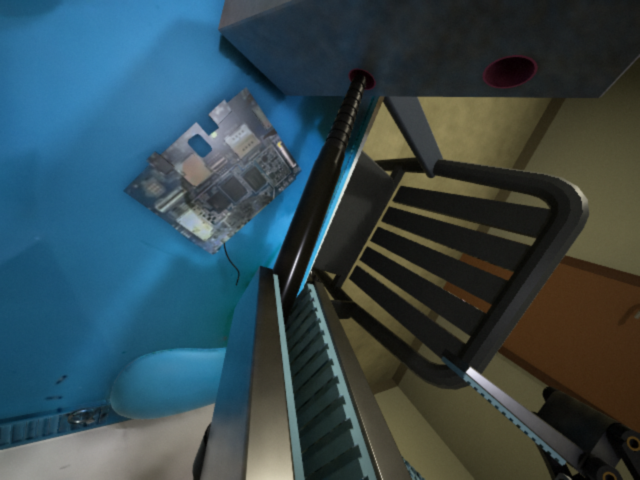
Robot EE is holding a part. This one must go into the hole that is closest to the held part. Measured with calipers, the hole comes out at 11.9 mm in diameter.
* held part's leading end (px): (360, 79)
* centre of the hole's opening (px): (361, 79)
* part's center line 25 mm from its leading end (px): (341, 129)
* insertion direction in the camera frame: [0.37, -0.91, -0.19]
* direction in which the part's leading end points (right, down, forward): [0.34, -0.94, 0.08]
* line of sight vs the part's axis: 45 degrees
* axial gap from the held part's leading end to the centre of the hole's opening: 1.2 mm
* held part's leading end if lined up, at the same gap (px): (360, 82)
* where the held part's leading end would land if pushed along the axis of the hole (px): (361, 76)

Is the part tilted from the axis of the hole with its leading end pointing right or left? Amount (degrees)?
left, 1 degree

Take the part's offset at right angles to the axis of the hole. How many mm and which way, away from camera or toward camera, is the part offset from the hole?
2.1 mm toward the camera.

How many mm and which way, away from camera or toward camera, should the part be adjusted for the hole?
2.1 mm away from the camera.

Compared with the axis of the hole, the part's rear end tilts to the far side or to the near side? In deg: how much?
near side, 15 degrees

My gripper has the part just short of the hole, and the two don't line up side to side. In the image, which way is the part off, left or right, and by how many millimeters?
Left, 0.7 mm

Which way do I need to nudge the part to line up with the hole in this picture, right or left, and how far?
Right, 0.7 mm
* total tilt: 15 degrees
